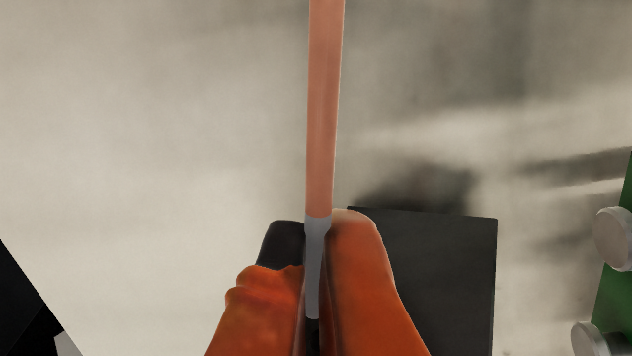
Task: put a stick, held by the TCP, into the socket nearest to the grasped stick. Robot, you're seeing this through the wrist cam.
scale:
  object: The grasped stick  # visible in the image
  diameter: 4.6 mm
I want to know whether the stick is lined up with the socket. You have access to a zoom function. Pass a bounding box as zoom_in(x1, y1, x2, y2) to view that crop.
zoom_in(210, 186, 380, 356)
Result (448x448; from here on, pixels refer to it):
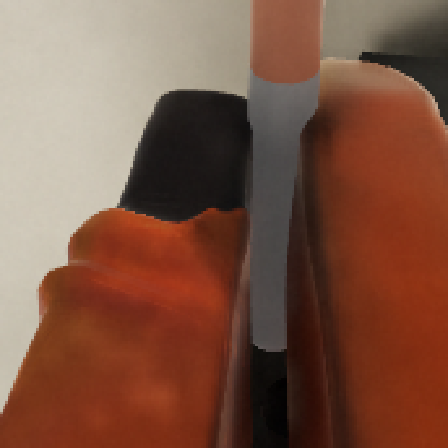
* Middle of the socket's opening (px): [296, 404]
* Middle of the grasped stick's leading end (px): [273, 337]
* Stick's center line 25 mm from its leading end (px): [284, 66]
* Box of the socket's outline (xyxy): [260, 373, 333, 436]
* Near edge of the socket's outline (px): [304, 435]
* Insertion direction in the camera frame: [0.17, 0.85, 0.50]
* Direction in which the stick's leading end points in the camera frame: [-0.03, 0.86, 0.51]
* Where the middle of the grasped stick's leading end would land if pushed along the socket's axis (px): [290, 405]
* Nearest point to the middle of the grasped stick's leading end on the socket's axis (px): [279, 336]

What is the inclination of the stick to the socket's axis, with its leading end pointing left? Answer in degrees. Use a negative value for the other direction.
11.5

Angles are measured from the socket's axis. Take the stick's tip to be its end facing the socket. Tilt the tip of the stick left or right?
Right

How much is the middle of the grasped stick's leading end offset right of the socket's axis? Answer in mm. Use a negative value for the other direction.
-0.5
